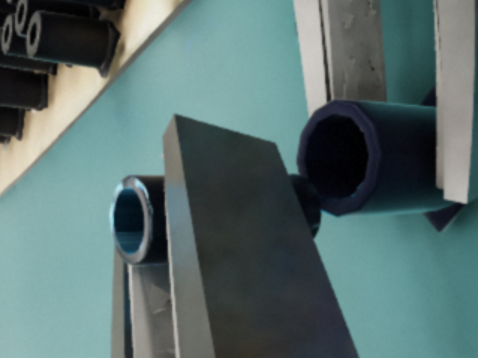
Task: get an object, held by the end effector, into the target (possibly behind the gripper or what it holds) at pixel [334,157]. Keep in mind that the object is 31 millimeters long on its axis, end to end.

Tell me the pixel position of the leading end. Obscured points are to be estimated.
(296,211)

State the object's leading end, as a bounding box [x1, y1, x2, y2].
[271, 173, 323, 248]

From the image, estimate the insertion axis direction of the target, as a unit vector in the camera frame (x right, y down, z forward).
[0.82, 0.12, 0.55]

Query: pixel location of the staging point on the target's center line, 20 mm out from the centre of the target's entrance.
(233,154)

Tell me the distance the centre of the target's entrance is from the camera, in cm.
9.2 cm

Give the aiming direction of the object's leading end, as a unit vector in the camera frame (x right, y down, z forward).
[0.82, 0.11, 0.56]

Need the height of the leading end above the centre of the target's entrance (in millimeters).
1.1 mm

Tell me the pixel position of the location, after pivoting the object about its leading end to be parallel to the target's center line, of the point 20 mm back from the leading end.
(195,215)

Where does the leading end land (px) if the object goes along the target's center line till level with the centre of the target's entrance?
(301,211)

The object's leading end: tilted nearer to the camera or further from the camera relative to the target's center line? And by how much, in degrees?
further, 1°

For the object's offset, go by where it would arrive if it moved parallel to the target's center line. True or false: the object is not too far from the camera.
False

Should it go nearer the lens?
Yes

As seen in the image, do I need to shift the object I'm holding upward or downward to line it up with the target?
upward

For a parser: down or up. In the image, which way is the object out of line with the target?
down

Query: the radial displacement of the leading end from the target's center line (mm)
11.5 mm
